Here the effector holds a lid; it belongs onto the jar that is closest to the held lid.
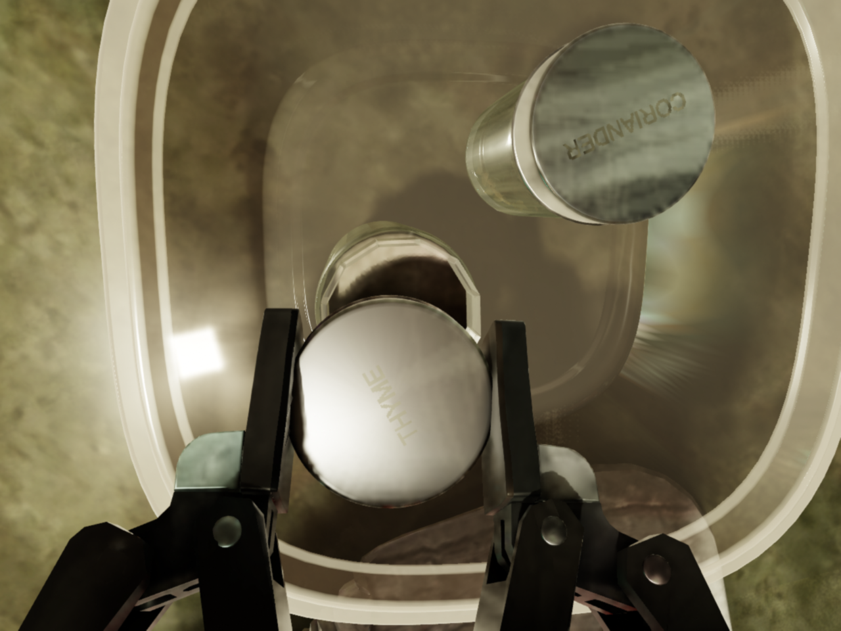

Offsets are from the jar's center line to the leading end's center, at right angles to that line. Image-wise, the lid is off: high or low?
Low

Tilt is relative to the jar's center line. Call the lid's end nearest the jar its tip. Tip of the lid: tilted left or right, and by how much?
Right by 2°

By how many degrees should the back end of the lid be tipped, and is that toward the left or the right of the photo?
2°, toward the right.

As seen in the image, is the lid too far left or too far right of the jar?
Too far left

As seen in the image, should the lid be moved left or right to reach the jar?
Right

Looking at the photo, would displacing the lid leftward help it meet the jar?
No

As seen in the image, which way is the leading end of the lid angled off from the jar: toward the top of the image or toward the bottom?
bottom

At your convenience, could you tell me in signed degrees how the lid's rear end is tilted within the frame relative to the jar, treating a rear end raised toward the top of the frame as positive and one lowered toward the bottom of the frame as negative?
+7°
